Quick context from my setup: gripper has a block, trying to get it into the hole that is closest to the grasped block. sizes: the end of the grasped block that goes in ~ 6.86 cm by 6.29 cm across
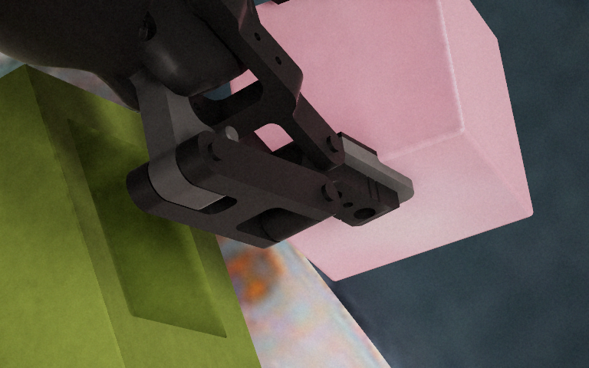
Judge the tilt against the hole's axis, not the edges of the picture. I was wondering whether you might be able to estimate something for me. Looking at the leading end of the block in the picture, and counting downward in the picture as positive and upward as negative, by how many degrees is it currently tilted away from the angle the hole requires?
-7°
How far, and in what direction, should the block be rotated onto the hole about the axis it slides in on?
12 degrees counterclockwise
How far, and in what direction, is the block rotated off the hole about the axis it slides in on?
12 degrees clockwise
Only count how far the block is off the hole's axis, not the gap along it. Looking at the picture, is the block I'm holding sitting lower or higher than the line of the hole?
higher
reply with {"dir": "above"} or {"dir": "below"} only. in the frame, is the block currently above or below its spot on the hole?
{"dir": "above"}
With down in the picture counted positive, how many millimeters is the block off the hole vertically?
-3 mm
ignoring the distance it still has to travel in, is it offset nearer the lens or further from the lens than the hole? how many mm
nearer the lens, 7 mm
